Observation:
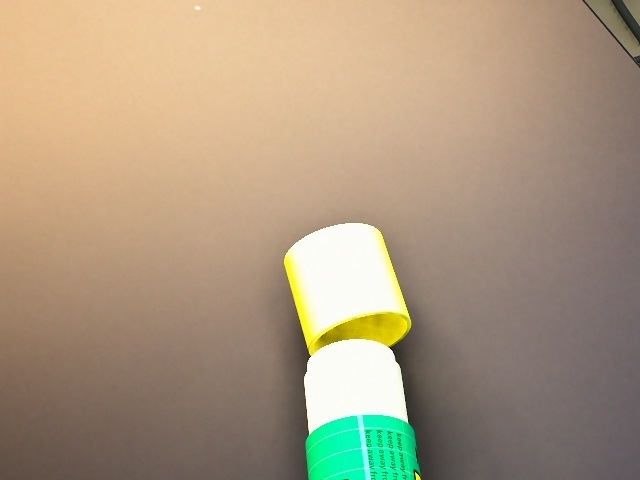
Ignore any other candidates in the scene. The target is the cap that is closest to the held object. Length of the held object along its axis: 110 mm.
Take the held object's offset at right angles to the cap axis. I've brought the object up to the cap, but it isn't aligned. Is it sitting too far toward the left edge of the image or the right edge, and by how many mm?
The left edge, 4.4 mm

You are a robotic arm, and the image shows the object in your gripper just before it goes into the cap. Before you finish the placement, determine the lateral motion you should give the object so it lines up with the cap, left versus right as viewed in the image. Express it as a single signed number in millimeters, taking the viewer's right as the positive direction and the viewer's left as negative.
+4.4 mm

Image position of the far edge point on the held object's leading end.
(356, 381)

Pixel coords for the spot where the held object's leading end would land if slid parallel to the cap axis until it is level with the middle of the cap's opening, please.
(345, 343)

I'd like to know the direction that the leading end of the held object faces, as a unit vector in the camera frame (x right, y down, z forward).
[-0.09, -0.82, 0.57]

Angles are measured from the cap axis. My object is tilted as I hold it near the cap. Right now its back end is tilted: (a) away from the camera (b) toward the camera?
b

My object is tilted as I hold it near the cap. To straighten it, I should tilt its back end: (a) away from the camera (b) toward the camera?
a

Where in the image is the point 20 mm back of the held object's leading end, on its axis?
(358, 424)

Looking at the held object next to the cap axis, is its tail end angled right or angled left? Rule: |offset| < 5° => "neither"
left

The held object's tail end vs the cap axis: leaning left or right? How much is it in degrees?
8.8° left

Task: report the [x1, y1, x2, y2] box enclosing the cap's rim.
[313, 314, 406, 361]

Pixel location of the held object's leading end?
(350, 361)

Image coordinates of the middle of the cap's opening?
(360, 338)

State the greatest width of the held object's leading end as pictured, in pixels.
88

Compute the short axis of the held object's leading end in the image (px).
44

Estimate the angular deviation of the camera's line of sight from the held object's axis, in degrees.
60.4

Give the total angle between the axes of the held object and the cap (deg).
11.6
